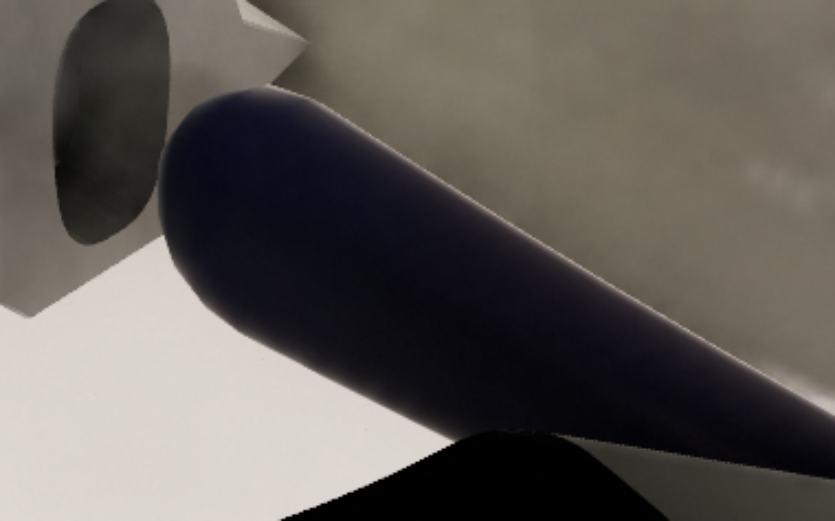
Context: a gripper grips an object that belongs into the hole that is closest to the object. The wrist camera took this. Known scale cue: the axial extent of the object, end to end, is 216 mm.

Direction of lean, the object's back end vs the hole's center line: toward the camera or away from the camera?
Toward
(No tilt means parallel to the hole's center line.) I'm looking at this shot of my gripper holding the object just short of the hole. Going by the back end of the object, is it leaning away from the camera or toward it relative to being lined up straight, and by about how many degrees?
Toward the camera, 5°
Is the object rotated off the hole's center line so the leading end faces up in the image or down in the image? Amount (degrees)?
4 deg down
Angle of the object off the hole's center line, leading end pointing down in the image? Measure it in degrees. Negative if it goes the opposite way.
4
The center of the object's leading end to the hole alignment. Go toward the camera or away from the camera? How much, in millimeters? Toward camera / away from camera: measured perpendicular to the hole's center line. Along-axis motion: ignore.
0.3 mm toward
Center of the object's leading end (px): (181, 176)
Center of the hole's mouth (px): (115, 132)
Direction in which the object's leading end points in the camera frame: [-0.88, -0.47, 0.03]
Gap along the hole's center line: 7.1 mm
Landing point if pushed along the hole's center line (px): (116, 135)
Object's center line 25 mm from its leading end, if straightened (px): (405, 316)
